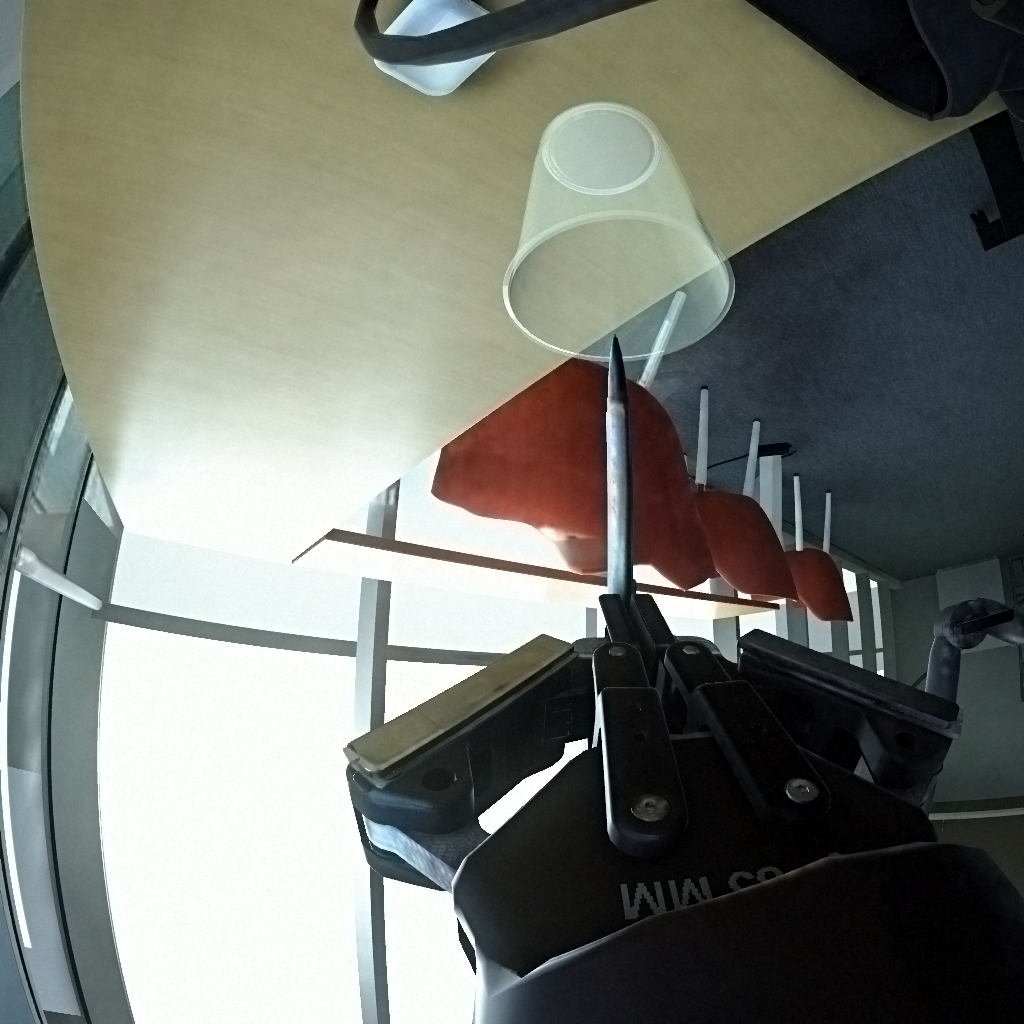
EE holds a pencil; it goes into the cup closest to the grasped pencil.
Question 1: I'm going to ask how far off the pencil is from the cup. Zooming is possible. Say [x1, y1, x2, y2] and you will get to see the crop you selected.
[380, 20, 820, 460]
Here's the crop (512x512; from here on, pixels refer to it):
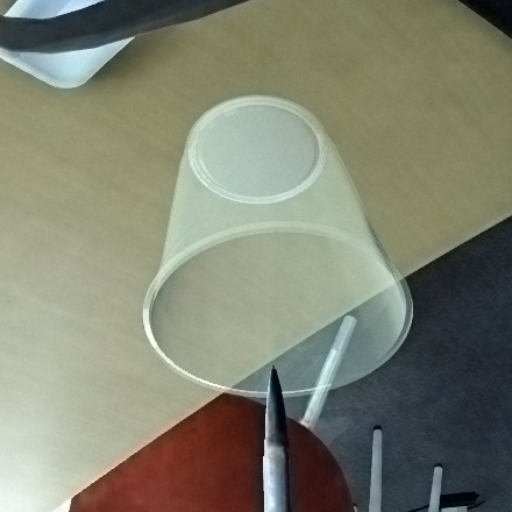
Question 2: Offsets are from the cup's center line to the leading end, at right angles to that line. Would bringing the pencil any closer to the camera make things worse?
Yes
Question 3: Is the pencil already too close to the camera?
Yes
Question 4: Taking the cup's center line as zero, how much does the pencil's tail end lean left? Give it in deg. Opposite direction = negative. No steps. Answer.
3
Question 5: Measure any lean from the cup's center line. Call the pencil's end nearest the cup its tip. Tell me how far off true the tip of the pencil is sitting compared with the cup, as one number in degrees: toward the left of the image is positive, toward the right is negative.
-3°
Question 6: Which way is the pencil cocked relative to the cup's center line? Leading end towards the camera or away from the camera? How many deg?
towards, 12 degrees
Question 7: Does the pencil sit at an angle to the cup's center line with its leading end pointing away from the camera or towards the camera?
towards
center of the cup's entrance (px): (279, 324)
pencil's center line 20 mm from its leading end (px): (275, 423)
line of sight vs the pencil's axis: 64 degrees
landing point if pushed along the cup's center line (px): (267, 314)
